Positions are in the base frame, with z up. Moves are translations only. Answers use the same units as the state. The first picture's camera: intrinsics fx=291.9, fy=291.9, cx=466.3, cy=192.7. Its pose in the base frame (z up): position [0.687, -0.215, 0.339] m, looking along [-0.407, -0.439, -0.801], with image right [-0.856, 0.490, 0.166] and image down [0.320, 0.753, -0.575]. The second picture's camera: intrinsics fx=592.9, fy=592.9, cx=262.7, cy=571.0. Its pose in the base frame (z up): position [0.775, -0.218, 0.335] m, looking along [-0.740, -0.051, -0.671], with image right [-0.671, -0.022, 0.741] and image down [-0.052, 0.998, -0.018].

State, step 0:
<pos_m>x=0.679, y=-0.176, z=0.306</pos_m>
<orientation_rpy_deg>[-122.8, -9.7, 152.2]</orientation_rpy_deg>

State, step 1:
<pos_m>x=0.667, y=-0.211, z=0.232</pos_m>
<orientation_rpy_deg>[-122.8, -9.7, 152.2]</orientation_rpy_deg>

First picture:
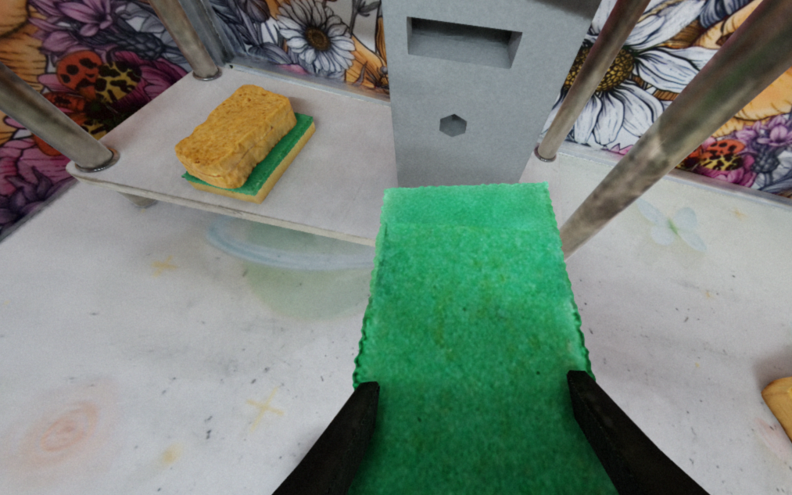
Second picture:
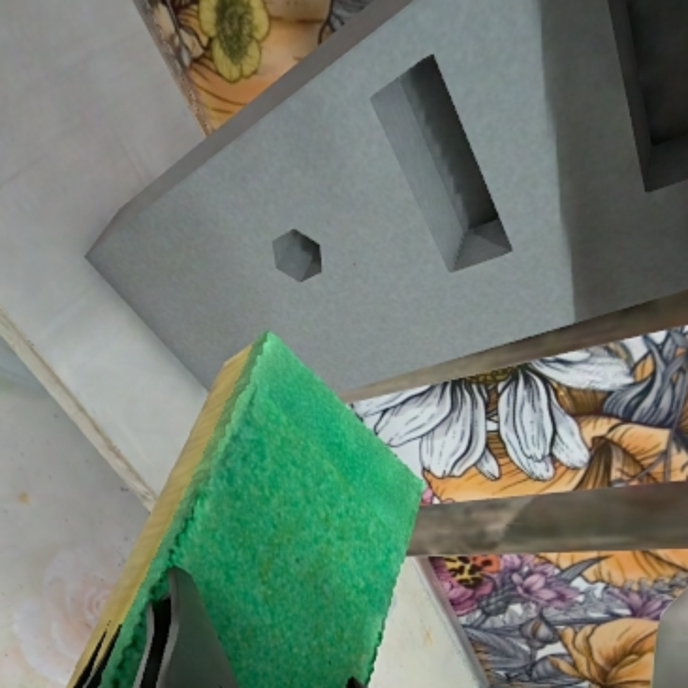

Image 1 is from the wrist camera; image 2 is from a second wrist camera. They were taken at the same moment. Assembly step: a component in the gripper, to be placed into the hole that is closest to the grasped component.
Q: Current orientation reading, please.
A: [-122.8, -9.7, 152.2]
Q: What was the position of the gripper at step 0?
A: x=0.679, y=-0.176, z=0.306
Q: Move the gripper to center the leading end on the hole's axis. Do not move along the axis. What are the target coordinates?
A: x=0.669, y=-0.212, z=0.242
